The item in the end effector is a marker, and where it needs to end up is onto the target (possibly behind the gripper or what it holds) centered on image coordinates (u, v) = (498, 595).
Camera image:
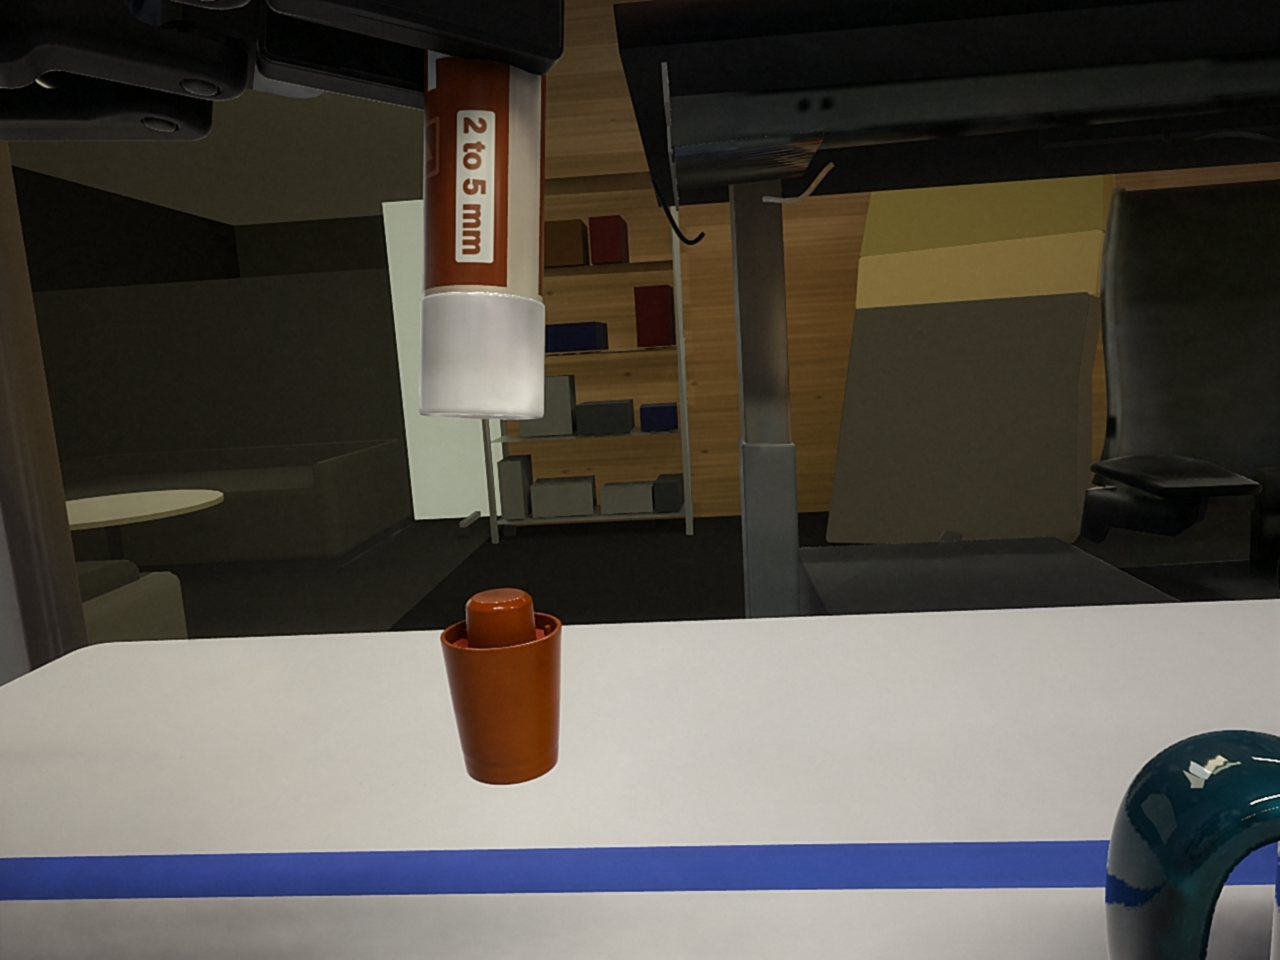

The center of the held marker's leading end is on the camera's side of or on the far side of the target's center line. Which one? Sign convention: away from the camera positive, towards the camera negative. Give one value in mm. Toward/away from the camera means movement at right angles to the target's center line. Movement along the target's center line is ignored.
-4

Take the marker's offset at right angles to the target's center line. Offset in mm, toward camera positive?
4 mm

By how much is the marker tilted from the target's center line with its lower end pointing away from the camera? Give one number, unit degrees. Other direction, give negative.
-6

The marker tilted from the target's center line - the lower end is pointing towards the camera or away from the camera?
Towards

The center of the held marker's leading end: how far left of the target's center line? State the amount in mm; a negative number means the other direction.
0

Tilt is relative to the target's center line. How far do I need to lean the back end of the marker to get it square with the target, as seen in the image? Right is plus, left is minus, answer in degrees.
-5°

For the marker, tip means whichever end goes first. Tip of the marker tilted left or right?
Left
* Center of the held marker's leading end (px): (482, 416)
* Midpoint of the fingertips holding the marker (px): (534, 23)
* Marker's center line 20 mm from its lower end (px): (483, 279)
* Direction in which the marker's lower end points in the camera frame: [-0.02, 1.00, 0.03]
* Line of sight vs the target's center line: 75 degrees
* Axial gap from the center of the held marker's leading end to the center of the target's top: 28 mm
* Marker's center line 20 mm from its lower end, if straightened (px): (470, 277)
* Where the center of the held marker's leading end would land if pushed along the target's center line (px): (497, 602)
